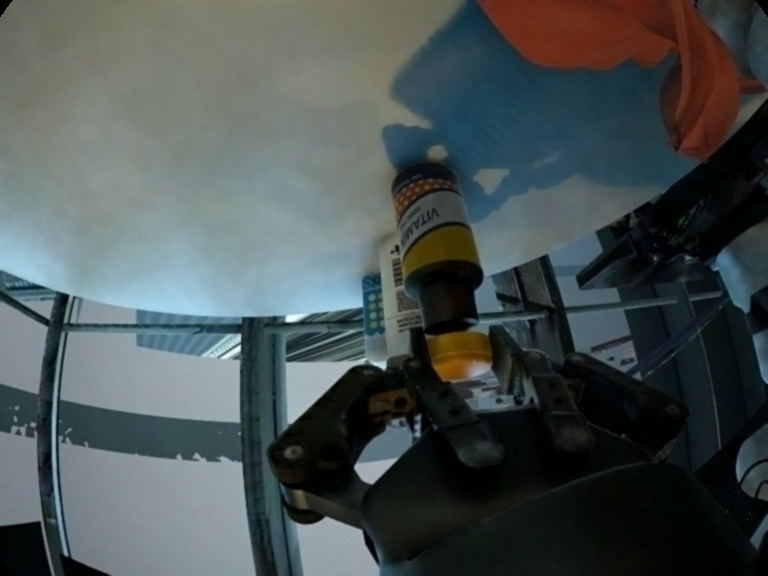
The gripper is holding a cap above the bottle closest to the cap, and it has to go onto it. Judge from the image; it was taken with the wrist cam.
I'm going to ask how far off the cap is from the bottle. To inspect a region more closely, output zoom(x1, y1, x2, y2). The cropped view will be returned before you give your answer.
zoom(400, 290, 520, 410)
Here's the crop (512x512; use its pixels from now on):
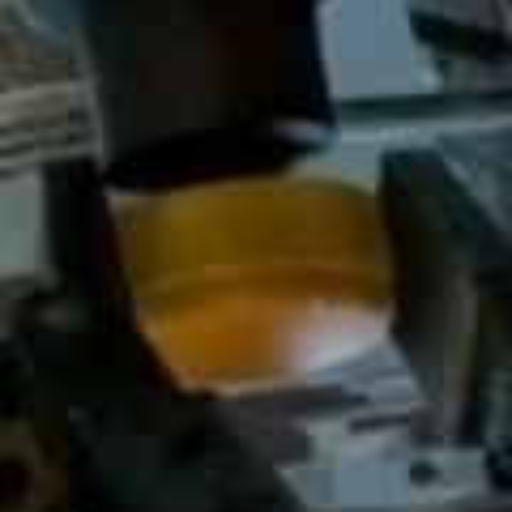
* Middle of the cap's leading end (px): (230, 236)
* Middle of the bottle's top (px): (219, 161)
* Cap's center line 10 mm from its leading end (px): (239, 310)
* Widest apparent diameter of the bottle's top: 243 px
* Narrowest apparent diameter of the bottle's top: 62 px
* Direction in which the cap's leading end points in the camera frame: [-0.04, -0.86, 0.50]
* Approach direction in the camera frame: [-0.08, -0.91, 0.40]
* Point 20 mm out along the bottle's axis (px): (241, 312)
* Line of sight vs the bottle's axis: 75°
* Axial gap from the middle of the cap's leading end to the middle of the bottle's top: 10.0 mm
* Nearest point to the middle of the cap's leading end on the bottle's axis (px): (231, 235)
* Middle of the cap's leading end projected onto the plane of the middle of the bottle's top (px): (219, 162)
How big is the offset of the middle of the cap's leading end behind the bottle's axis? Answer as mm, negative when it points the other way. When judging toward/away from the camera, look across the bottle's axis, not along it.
0.4
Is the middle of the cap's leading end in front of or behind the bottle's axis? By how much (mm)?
0.4 mm behind
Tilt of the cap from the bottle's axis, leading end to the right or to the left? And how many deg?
1° right
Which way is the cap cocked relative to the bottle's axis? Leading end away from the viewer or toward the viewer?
Away
